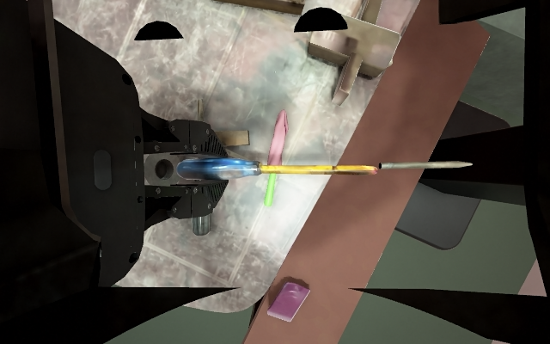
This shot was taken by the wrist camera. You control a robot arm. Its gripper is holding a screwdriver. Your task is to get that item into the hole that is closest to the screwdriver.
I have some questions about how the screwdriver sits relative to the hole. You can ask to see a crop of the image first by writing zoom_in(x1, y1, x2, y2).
zoom_in(130, 100, 250, 220)
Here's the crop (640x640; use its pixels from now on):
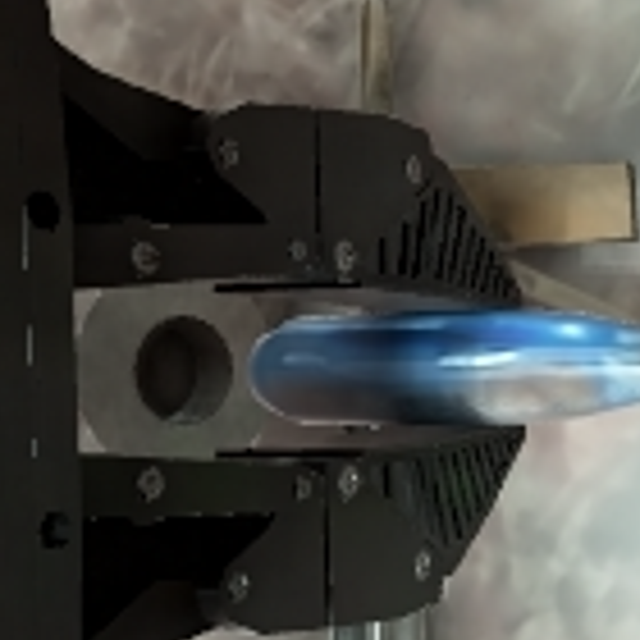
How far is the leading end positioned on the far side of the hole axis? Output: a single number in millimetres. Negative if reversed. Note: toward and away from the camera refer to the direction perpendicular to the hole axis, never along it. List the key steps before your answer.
Leading end at (266,371), hole at (186,370)
Gap along the axis ≈ 26.0 mm
Pushed straight in, it lands at (174,370)
Its miss has a component of 11.8 px towards the camera
Scale that way ≈ 3.93 px/mm
Offset = 11.8 / 3.93 = 3.0 mm
=> -3.0
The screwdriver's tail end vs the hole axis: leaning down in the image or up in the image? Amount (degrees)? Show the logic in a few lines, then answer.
Leading end at (266,371)
50 mm back along its center line: (483,369)
If it were straight, that would be at (463,371)
The difference has a component of 2.6 px up in the image
At about 4.81 px/mm, that's 2.6 / 4.81 = 0.5 mm
Its tail end leans asin(0.5 / 50) = 1° that way, so its leading end points down in the image
=> up, 1 deg
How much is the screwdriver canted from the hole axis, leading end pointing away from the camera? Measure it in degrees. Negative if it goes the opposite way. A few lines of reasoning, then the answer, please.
Leading end at (266,371)
50 mm back along its center line: (483,369)
If it were straight, that would be at (463,371)
The difference has a component of 22.6 px away from the camera
At about 2.85 px/mm, that's 22.6 / 2.85 = 7.9 mm
Its tail end leans asin(7.9 / 50) = 9° that way, so its leading end points towards the camera
=> -9
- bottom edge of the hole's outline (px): (186,425)
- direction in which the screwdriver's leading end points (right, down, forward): [-0.99, 0.01, 0.13]
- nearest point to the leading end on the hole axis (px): (277,370)
